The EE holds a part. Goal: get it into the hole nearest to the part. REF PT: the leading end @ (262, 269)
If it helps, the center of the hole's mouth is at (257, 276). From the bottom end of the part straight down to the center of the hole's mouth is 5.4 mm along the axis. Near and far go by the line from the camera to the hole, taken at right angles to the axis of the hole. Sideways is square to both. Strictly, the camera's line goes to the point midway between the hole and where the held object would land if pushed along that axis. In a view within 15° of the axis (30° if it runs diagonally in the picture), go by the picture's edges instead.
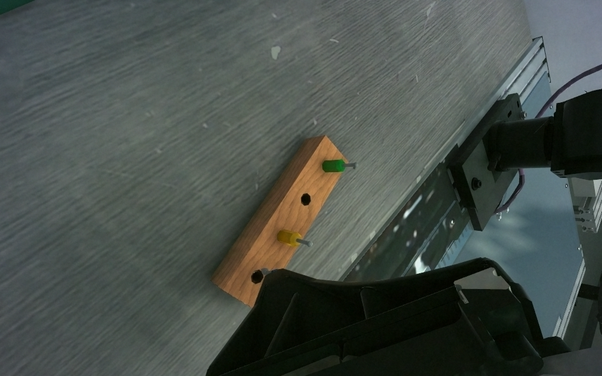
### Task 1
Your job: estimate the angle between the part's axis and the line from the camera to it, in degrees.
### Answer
31.6

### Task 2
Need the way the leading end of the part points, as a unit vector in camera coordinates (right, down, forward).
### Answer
[-0.57, -0.03, 0.82]

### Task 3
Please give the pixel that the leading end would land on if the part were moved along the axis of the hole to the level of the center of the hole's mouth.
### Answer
(258, 267)

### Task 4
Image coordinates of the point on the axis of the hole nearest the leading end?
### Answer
(261, 279)

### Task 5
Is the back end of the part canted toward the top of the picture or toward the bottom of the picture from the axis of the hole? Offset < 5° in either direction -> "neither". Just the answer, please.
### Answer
neither
